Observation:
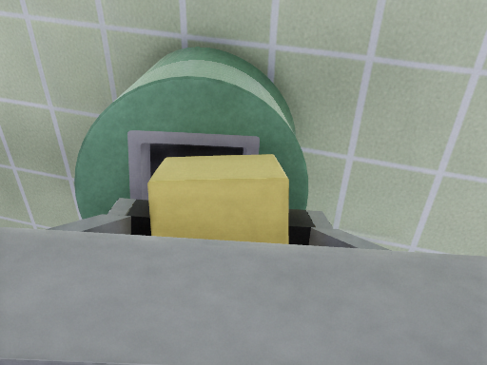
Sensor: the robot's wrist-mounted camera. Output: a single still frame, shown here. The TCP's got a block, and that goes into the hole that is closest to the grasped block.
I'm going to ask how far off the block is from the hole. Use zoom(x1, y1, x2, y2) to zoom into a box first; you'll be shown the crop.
zoom(50, 40, 330, 320)
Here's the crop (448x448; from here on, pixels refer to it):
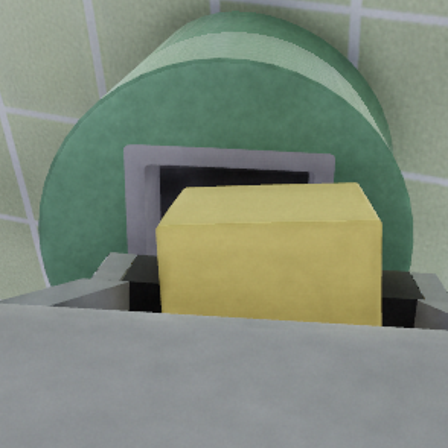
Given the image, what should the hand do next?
Tilt the block's rear end 9° farther from the camera, pivoting on its leading end. Turn it 4° clockwise, as seen from its rear end. Shift the block 9.7 mm left and 1.4 mm farther from the camera. Then guide it straight in.
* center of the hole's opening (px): (228, 247)
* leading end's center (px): (274, 270)
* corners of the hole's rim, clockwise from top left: (144, 163), (315, 171), (304, 323), (147, 317)
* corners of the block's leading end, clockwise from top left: (182, 186), (358, 181), (359, 348), (192, 355)
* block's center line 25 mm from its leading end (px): (276, 312)
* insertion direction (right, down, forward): [-0.04, -0.37, 0.93]
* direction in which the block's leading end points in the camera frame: [-0.06, -0.22, 0.97]
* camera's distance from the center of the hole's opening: 15.5 cm
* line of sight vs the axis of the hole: 24°
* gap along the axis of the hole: 12.8 mm
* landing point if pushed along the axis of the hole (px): (274, 244)
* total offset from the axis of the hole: 9.8 mm
